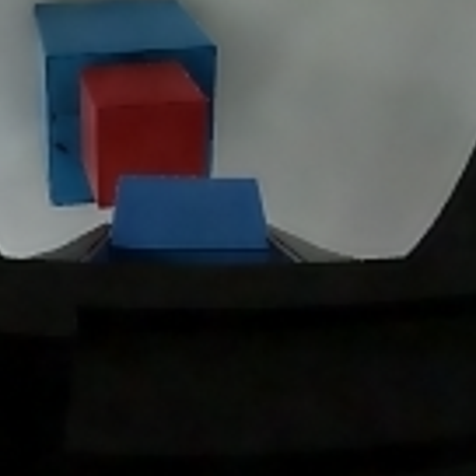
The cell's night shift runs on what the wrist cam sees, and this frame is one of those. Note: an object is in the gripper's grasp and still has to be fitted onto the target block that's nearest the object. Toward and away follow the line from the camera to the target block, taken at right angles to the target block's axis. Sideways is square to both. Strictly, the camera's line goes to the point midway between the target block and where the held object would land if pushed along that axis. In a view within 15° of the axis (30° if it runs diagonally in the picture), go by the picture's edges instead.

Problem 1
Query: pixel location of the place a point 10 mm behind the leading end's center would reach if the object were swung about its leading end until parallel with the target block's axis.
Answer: (198, 258)
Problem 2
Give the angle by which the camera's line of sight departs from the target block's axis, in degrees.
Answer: 30.4°
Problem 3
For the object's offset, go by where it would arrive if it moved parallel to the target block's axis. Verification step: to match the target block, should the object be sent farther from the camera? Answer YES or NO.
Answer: NO
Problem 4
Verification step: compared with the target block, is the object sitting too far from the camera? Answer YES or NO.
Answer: YES
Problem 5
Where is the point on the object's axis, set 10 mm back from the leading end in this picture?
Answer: (186, 258)
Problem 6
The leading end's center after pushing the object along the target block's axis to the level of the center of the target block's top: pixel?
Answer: (152, 163)
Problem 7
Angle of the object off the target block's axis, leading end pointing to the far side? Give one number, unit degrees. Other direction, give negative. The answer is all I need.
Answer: 7.1
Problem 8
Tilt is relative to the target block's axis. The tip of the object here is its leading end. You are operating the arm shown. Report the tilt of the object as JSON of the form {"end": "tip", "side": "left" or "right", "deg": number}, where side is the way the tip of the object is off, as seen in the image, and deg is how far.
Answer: {"end": "tip", "side": "right", "deg": 12.7}
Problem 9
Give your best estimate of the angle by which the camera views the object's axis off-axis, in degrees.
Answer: 31.8°
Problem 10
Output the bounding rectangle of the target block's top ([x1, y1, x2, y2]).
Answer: [95, 98, 208, 211]
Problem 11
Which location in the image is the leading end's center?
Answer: (185, 233)
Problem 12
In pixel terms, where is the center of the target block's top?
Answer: (152, 156)
